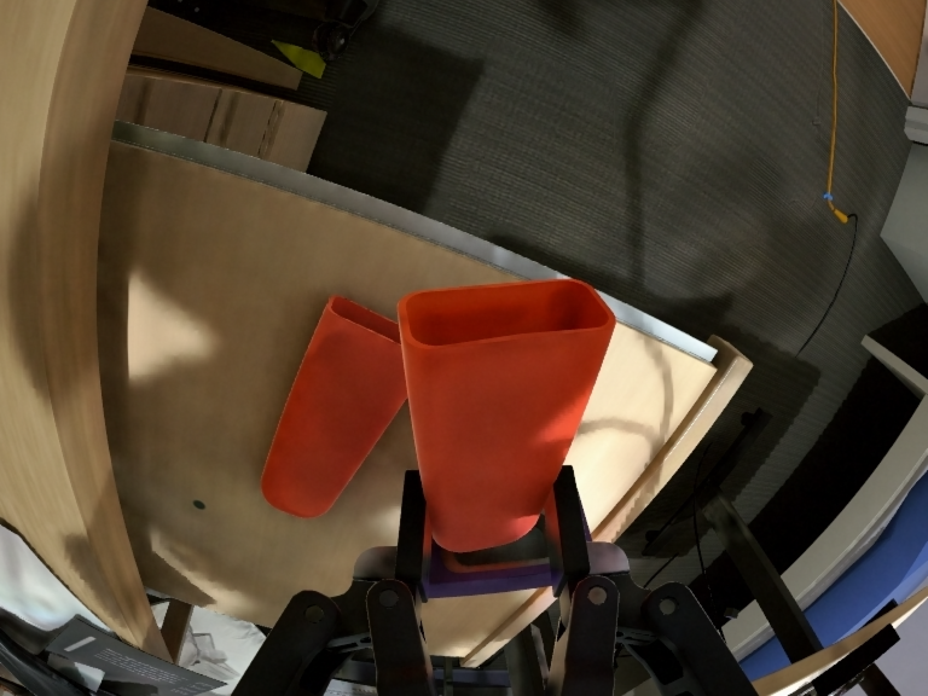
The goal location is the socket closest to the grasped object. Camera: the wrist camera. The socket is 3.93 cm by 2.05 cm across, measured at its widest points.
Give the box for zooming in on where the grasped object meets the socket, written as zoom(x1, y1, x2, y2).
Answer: zoom(250, 170, 690, 610)
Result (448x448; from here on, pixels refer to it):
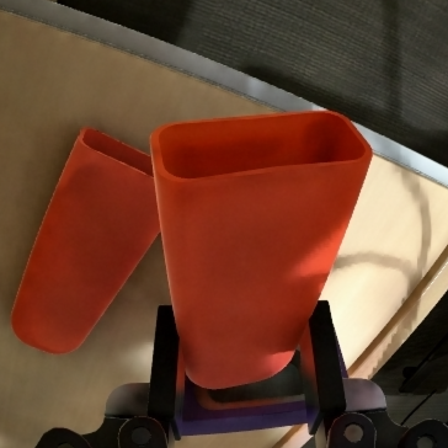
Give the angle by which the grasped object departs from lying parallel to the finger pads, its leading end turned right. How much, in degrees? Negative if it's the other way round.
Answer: -3
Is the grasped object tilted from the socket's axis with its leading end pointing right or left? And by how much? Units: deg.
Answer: 1 degree right
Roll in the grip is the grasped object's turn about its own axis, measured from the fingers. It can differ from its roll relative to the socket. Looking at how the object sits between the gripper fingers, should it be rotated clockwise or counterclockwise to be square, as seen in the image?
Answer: Clockwise
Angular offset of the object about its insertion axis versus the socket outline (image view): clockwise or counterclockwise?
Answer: counterclockwise
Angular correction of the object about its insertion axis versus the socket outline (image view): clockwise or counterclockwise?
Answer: clockwise
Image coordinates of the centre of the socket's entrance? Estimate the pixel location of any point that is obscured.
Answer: (257, 375)
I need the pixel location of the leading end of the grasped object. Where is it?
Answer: (234, 368)
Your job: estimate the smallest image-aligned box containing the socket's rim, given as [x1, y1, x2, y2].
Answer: [203, 347, 312, 404]
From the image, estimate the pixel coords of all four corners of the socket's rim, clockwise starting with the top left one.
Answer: (203, 355), (302, 347), (312, 393), (208, 404)
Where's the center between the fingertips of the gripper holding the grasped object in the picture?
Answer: (243, 318)
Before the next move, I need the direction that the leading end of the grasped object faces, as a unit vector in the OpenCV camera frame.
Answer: [-0.03, 0.76, 0.65]
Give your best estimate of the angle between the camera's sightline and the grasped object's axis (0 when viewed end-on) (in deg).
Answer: 26
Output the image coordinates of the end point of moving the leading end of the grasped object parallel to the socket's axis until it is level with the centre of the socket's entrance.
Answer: (233, 371)
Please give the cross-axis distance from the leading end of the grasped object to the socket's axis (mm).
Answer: 9.3
